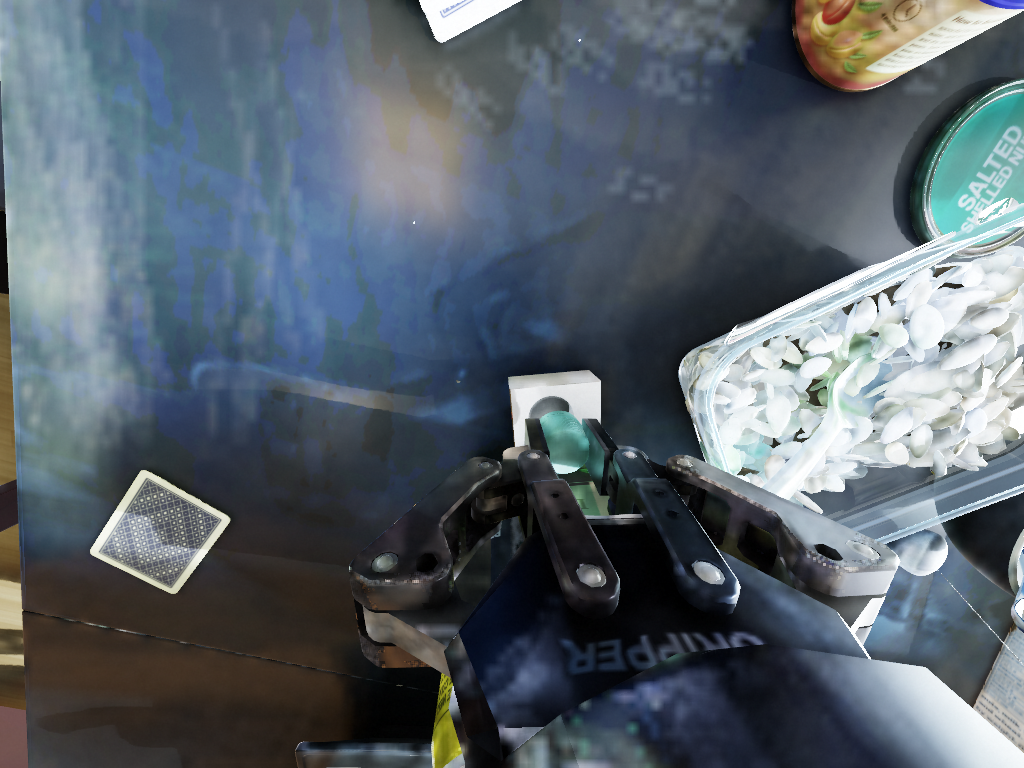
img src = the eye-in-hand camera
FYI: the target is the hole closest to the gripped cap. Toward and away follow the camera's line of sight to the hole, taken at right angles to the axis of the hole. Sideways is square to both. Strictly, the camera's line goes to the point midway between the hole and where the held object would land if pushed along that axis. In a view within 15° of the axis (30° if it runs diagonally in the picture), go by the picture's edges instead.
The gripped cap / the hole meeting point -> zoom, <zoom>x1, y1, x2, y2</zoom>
<zoom>510, 370, 610, 470</zoom>
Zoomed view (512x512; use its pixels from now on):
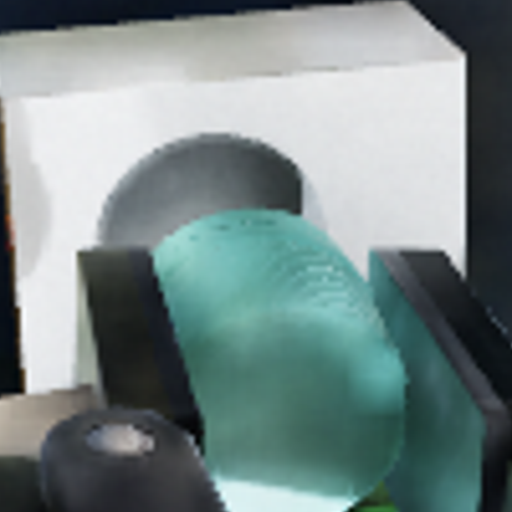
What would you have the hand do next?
Tilt the gripped cap's back end 2.3 degrees to the right and 4.6 degrees nearer to the camera, pivoting on its leading end. Shift the gripped cap 2 mm nearer to the camera. Then guide it straight in.
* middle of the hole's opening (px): (210, 243)
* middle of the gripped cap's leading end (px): (243, 313)
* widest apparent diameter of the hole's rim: 234 px
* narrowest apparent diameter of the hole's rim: 213 px
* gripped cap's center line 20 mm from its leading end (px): (279, 421)
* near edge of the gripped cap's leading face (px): (203, 216)
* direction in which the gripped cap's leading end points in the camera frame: [-0.04, -0.37, 0.93]
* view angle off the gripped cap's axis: 31.6 degrees
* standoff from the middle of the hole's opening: 16 mm
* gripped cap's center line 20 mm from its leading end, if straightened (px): (281, 404)
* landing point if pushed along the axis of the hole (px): (218, 253)
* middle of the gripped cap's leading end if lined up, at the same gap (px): (234, 302)
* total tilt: 5.2 degrees
